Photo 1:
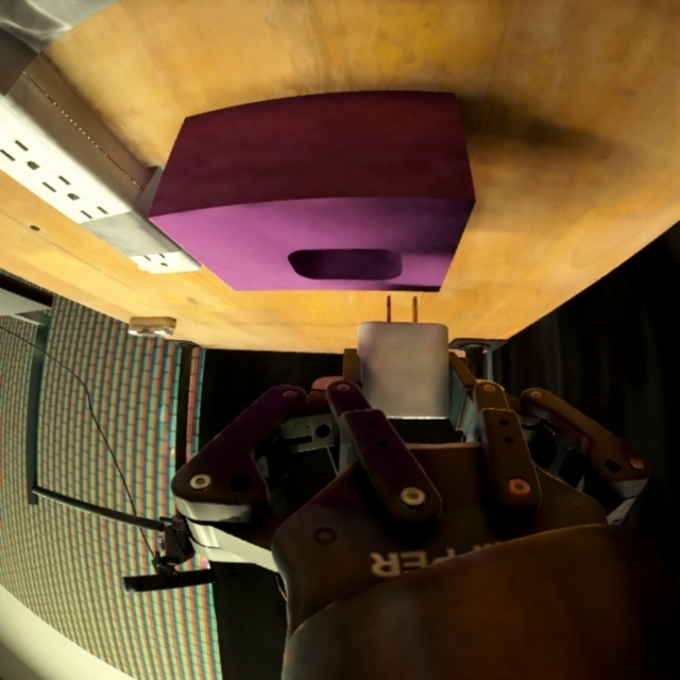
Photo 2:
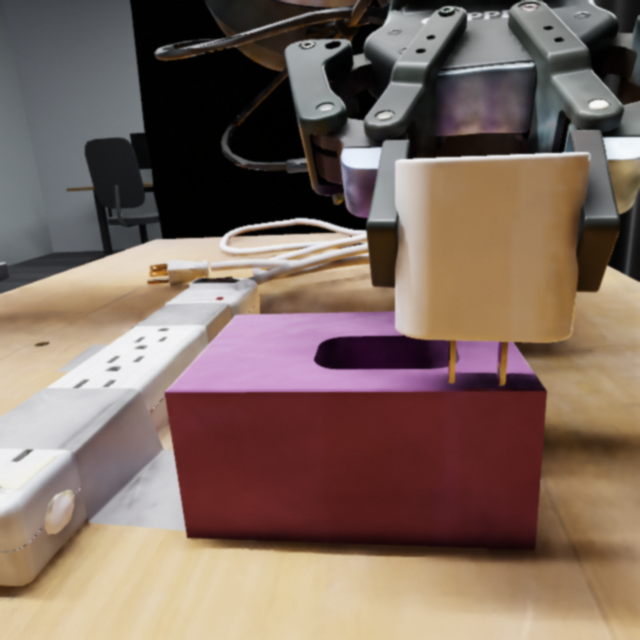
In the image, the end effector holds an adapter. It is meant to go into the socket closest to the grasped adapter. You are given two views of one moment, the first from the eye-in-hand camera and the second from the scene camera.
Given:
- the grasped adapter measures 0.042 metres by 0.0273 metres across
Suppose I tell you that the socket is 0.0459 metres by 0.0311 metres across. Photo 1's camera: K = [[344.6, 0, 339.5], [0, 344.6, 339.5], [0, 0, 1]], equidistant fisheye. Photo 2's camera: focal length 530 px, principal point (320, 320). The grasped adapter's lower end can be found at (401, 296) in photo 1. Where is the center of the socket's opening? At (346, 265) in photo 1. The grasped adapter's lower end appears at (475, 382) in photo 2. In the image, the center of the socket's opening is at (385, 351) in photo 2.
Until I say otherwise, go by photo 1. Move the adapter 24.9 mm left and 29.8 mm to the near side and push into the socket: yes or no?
No. Roll the adapter 5 deg counterclockwise, as seen from its back end. Then make that move, and push it straight in.
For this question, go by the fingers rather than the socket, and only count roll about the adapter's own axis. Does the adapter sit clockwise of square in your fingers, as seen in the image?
No
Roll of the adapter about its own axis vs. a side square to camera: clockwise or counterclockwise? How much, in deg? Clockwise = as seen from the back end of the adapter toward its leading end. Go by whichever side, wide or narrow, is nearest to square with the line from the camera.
7 deg clockwise
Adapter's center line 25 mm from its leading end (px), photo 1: (401, 347)
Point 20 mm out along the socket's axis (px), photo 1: (343, 312)
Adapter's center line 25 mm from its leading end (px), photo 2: (480, 290)
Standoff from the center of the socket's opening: 2.4 mm
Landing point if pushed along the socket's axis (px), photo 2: (475, 390)
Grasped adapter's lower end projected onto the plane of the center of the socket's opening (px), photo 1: (401, 292)
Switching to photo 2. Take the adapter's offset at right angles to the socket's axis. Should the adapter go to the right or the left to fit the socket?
It should go to the left.
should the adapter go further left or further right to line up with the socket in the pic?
further left
